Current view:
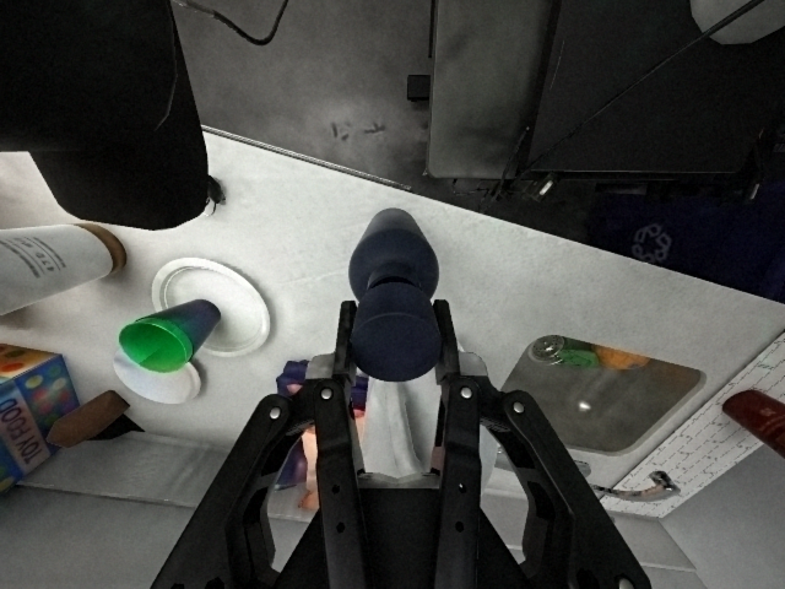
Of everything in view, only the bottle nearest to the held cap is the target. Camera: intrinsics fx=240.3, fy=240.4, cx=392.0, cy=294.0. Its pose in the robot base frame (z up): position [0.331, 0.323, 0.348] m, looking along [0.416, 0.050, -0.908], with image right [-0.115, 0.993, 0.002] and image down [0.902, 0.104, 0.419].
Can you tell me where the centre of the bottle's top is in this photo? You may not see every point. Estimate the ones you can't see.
(394, 300)

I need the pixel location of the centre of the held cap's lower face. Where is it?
(395, 315)

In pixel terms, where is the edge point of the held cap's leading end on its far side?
(395, 344)

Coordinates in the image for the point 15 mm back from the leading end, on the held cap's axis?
(395, 332)

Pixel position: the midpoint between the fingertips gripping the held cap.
(395, 305)

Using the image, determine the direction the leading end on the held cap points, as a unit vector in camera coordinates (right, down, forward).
[0.00, -0.50, 0.87]

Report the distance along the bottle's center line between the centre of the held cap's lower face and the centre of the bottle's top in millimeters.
17.9 mm

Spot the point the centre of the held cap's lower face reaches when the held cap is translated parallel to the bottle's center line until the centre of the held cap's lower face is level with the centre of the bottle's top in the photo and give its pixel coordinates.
(394, 301)

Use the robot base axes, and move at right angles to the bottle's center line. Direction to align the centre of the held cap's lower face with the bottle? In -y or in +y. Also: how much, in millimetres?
-y, 0.3 mm

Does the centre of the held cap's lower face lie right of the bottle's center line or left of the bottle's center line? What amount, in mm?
right, 0.3 mm

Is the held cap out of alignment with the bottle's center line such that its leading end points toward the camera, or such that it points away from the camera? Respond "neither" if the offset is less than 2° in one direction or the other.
toward

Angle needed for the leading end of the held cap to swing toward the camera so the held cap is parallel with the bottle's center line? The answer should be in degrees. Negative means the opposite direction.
-5

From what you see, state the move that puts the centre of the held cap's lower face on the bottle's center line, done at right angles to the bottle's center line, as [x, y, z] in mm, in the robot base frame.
[-0.1, -0.3, 0.0]

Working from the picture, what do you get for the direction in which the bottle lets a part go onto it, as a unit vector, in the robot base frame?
[0.00, 0.00, -1.00]

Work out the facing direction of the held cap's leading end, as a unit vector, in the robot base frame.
[-0.09, -0.01, -1.00]
